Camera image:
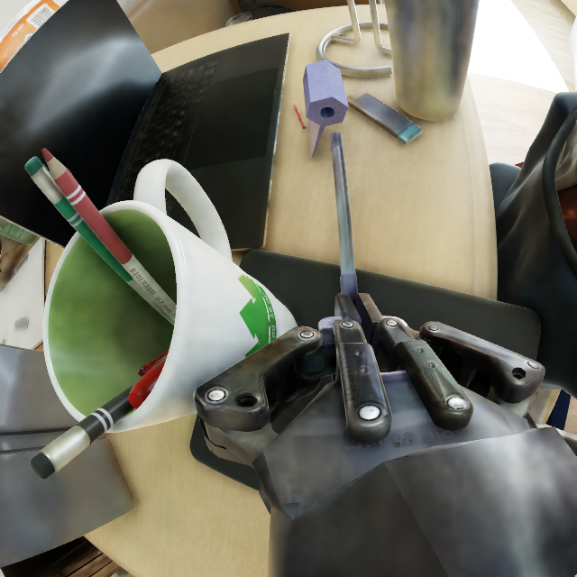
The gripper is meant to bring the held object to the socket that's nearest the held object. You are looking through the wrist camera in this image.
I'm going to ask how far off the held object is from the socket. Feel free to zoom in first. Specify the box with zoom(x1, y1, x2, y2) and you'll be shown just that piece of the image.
zoom(300, 90, 400, 190)
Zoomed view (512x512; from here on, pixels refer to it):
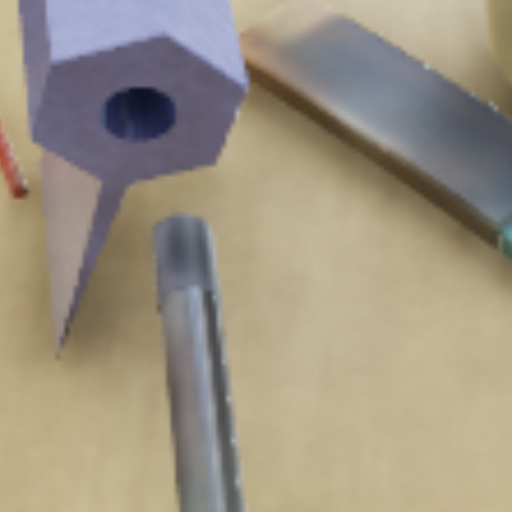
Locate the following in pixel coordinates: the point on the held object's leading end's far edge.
(183, 248)
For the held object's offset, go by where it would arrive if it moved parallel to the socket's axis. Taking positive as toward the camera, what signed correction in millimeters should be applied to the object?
+2.9 mm
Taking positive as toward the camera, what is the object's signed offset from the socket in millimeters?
-2.9 mm
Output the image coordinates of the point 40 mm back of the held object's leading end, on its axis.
(205, 446)
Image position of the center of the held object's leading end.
(180, 229)
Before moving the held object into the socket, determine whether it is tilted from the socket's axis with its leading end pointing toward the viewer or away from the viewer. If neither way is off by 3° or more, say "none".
none
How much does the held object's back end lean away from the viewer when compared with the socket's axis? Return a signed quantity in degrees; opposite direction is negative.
1
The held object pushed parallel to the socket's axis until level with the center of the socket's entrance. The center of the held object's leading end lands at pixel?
(164, 124)
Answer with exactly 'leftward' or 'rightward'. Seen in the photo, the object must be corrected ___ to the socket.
leftward
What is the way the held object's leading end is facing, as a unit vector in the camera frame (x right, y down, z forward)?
[-0.01, -0.98, 0.22]
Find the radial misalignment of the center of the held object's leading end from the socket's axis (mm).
4.7 mm
